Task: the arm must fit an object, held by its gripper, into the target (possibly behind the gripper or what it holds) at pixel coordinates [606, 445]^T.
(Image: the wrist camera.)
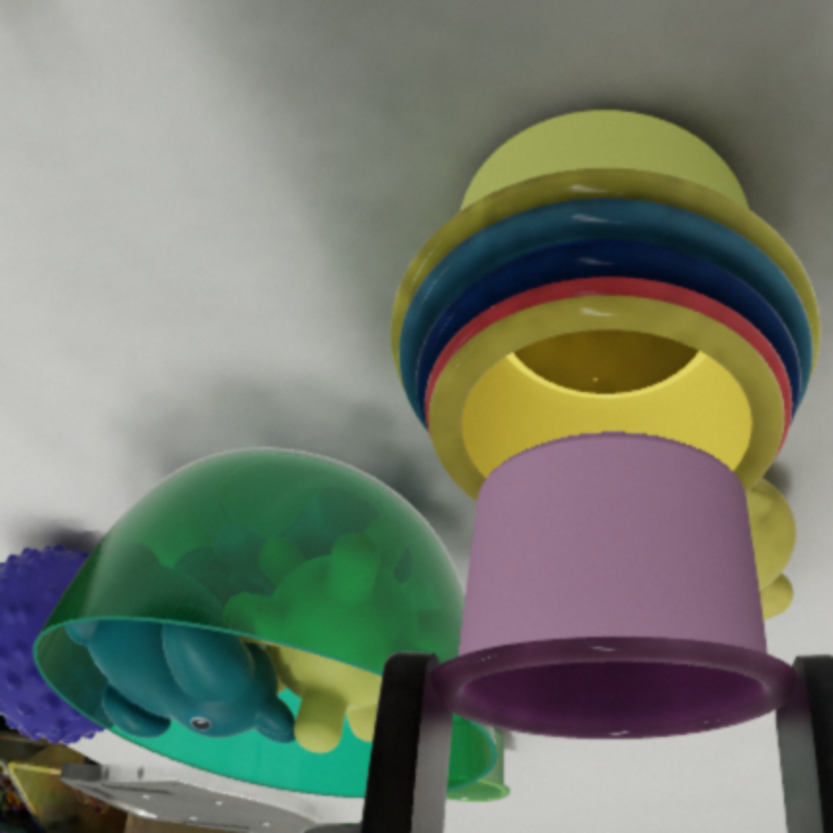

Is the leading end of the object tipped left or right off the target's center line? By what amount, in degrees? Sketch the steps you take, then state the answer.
Leading end at (611, 496)
30 mm back along its center line: (613, 656)
If it were straight, that would be at (613, 647)
The difference has a component of 0.5 px left
At about 6.19 px/mm, that's 0.5 / 6.19 = 0.1 mm
Its rear end leans asin(0.1 / 30) = 0° that way
So: 0°
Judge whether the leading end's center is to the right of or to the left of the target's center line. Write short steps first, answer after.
Leading end at (611, 496), target at (606, 445)
Gap along the axis ≈ 8.6 mm
Pushed straight in, it lands at (611, 460)
Its miss has a component of 4.5 px right
Scale that way ≈ 5.4 px/mm
Offset = 4.5 / 5.4 = 0.8 mm
So: right
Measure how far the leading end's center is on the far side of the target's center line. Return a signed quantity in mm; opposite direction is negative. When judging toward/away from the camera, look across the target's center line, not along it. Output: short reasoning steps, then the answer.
Leading end at (611, 496), target at (606, 445)
Gap along the axis ≈ 8.6 mm
Pushed straight in, it lands at (611, 460)
Its miss has a component of 15.0 px to the far side
Scale that way ≈ 3.47 px/mm
Offset = 15.0 / 3.47 = 4.3 mm
So: 4.3
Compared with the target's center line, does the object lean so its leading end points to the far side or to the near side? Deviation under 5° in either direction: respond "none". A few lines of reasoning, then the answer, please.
If it were straight, the object would be seen about 53° from end-on
It's seen about 61° from end-on
Its rear end leans 61 - 53 = 8° to the far side, so its leading end points to the near side
So: near side
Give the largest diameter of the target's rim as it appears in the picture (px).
299
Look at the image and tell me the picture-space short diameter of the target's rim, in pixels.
198
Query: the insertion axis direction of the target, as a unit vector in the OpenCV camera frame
[0.00, -0.78, 0.63]
